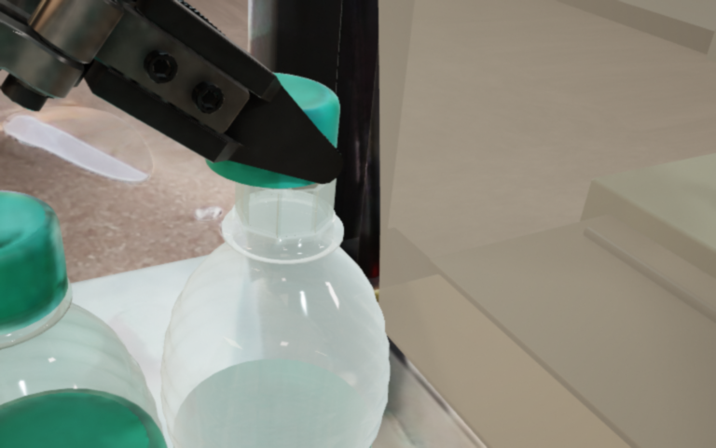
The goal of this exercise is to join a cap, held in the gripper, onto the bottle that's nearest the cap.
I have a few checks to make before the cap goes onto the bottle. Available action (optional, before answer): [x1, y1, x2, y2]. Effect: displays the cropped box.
[140, 20, 410, 290]
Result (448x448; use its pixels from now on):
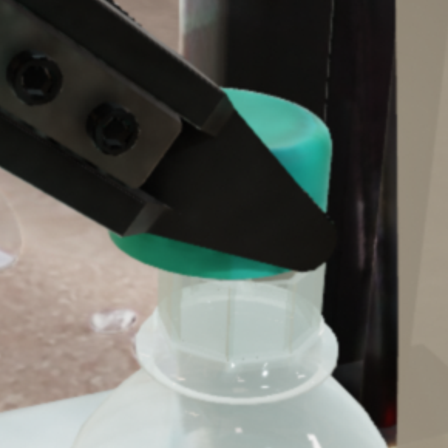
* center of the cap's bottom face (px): [216, 234]
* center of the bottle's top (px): [242, 250]
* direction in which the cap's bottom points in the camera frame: [-0.12, 0.87, 0.48]
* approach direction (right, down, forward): [-0.09, 0.86, 0.49]
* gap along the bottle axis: 5 mm
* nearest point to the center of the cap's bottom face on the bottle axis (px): [243, 217]
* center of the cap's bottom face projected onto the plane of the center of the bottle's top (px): [214, 268]
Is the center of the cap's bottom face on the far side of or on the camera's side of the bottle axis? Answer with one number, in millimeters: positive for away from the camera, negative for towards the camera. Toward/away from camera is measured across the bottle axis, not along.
-6
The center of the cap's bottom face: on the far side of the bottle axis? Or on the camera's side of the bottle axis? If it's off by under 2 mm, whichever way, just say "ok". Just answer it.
camera's side
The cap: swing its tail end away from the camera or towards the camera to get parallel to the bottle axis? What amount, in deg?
1 deg towards
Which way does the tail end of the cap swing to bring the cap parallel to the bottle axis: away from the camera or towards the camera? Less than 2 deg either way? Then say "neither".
neither
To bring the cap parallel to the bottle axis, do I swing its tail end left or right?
left
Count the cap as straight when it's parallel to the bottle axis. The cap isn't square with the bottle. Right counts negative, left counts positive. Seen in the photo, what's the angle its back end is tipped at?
-2°
